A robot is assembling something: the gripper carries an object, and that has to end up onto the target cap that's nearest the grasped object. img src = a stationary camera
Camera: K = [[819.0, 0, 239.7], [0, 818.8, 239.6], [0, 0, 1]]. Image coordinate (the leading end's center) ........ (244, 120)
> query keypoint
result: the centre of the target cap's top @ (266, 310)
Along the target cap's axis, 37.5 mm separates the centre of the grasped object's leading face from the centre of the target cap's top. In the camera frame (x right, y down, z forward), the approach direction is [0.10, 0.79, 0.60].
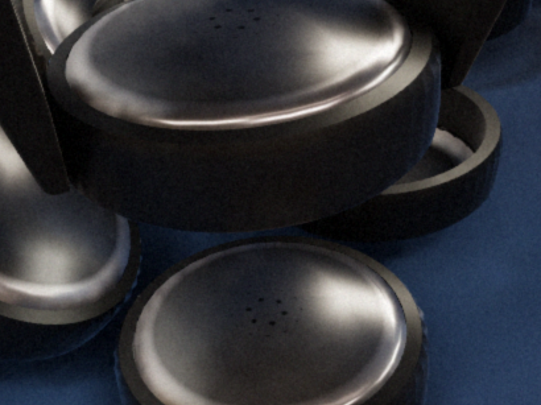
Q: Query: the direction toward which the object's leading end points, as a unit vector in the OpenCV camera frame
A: [0.09, 0.78, 0.61]

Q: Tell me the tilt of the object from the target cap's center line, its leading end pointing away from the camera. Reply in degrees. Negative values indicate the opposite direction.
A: 1

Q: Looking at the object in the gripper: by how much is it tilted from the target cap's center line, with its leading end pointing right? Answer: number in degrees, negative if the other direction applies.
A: 0

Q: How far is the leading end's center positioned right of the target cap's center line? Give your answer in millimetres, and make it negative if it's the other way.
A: -0.2

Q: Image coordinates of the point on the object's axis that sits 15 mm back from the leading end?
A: (235, 28)

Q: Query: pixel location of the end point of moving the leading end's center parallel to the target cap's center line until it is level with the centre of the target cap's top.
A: (264, 304)

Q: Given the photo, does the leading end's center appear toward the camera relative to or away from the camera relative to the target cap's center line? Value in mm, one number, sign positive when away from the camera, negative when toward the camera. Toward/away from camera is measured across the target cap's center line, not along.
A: 1.9

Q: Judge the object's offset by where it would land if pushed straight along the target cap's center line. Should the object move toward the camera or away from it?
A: toward
